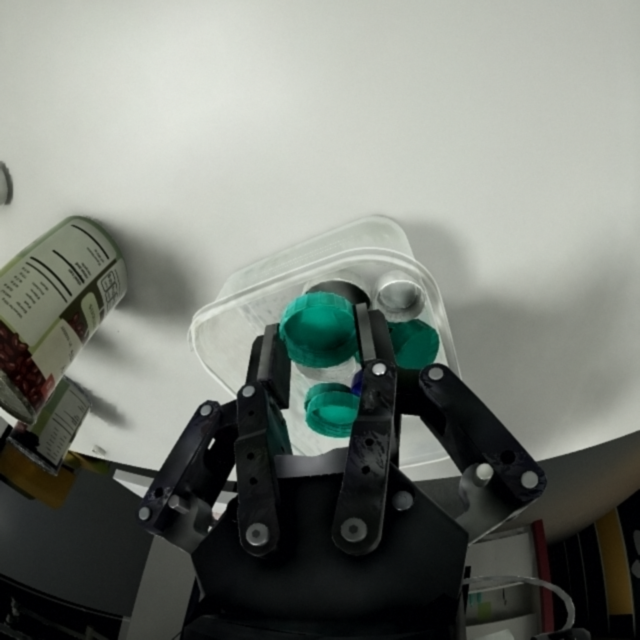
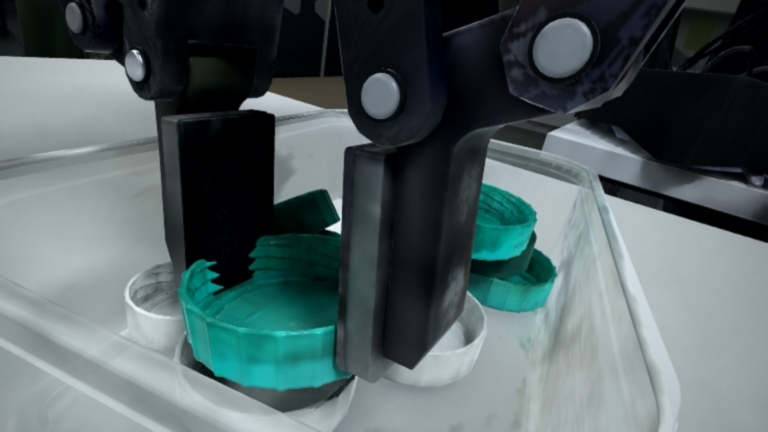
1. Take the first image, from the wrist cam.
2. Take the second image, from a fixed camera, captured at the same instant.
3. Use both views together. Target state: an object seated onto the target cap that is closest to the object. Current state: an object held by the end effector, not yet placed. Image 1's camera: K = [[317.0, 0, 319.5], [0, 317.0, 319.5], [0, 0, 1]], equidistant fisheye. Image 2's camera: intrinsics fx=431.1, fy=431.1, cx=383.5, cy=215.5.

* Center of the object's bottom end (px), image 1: [320, 323]
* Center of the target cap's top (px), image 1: [336, 311]
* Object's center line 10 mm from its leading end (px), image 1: [320, 336]
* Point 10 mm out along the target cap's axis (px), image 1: [335, 323]
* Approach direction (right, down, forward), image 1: [0.10, -0.65, 0.76]
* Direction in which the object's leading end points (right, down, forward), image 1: [-0.01, -0.63, 0.77]
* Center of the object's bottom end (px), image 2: [294, 324]
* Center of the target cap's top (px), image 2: [273, 344]
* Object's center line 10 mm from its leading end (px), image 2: [295, 281]
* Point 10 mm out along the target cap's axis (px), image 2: [276, 308]
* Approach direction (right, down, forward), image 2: [-0.16, 0.90, 0.39]
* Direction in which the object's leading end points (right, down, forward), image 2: [-0.08, 0.94, 0.33]
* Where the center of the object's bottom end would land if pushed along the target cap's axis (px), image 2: [290, 364]
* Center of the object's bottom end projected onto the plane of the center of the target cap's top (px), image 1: [322, 310]

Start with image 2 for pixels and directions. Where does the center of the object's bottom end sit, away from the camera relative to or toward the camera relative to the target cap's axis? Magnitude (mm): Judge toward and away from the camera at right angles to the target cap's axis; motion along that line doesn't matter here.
Toward, 6.1 mm

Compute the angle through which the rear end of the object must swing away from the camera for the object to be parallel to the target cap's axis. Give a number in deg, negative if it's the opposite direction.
-5

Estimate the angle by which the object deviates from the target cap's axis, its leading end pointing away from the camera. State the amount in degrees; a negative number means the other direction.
-5

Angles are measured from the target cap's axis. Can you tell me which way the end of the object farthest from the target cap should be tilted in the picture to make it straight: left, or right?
Right

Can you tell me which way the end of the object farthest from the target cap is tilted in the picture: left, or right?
Left

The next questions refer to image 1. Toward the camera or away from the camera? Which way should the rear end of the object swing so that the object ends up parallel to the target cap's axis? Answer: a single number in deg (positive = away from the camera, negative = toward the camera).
2

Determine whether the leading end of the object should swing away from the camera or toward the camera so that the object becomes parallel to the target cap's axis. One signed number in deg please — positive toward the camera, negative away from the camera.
2
